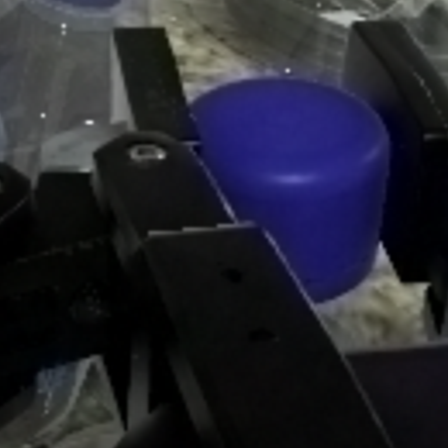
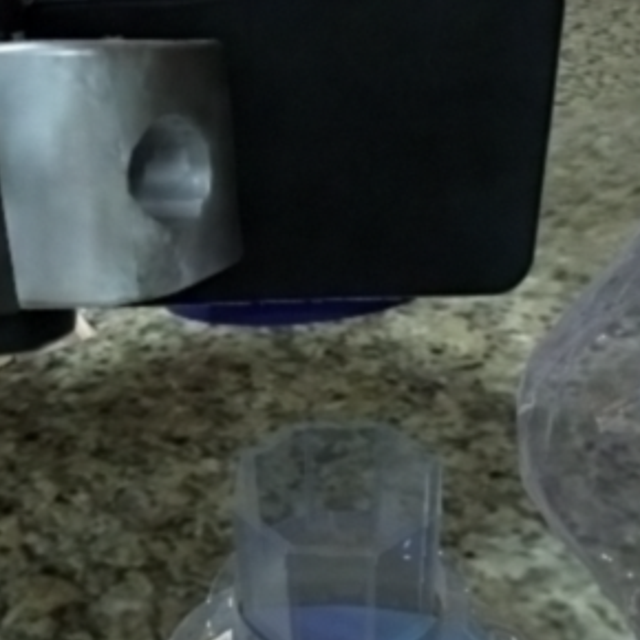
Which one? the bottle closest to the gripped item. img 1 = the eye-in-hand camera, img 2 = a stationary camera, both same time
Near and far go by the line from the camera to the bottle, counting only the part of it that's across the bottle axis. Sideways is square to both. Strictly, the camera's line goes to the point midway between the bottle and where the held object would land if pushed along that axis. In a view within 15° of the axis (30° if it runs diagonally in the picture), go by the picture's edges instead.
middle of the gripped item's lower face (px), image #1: (274, 244)
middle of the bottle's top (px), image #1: (296, 336)
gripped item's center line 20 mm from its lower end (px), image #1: (283, 120)
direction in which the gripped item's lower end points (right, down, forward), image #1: [0.04, 0.90, 0.44]
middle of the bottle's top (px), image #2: (338, 482)
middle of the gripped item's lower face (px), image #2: (298, 283)
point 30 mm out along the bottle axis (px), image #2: (334, 210)
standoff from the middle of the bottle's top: 17.7 mm
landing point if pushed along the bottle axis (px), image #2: (305, 423)
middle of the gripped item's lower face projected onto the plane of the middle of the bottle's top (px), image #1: (236, 343)

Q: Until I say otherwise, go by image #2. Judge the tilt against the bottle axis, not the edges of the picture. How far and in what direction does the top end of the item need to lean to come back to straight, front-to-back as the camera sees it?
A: 15° toward the camera

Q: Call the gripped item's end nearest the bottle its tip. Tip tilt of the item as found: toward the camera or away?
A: As found, the tip is tilted 15° toward the camera.

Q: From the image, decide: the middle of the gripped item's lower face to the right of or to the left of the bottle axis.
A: left

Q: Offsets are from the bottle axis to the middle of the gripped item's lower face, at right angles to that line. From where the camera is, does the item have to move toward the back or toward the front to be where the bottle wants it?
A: front

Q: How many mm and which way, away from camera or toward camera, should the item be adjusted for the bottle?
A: 10.5 mm toward the camera.

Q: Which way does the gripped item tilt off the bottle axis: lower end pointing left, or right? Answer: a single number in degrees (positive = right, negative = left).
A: 2

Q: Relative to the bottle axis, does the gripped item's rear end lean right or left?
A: left

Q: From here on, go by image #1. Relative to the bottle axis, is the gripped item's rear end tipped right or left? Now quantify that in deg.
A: left, 13°

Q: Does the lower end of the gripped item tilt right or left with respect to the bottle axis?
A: right

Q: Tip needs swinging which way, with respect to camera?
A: Toward the camera.

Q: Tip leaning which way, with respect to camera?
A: Away from the camera.
